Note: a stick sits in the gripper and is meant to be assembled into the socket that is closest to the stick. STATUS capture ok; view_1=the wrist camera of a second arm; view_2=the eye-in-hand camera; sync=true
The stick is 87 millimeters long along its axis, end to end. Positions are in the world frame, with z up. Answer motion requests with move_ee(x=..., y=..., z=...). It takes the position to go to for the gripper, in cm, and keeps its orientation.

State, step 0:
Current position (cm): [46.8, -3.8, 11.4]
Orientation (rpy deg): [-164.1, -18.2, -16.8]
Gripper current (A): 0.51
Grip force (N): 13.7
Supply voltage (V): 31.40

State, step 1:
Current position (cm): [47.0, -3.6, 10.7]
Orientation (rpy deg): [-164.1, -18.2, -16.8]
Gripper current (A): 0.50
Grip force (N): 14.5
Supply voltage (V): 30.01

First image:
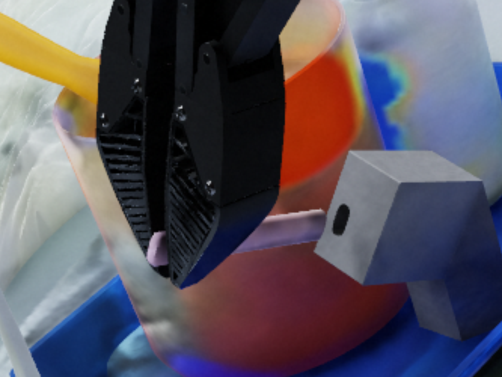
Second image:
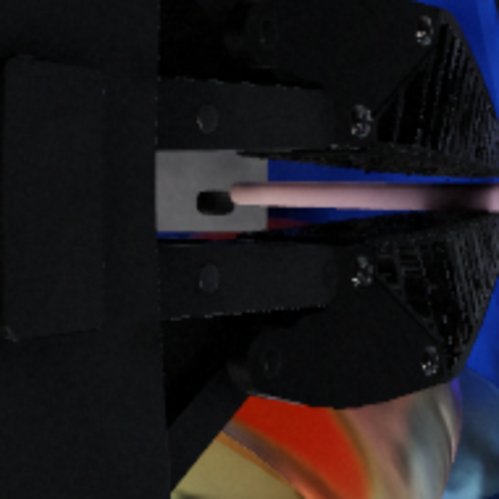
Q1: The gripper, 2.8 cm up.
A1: move_ee(x=47.0, y=-3.6, z=13.5)

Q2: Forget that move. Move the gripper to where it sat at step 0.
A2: move_ee(x=46.8, y=-3.8, z=11.4)

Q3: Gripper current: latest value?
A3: 0.50 A
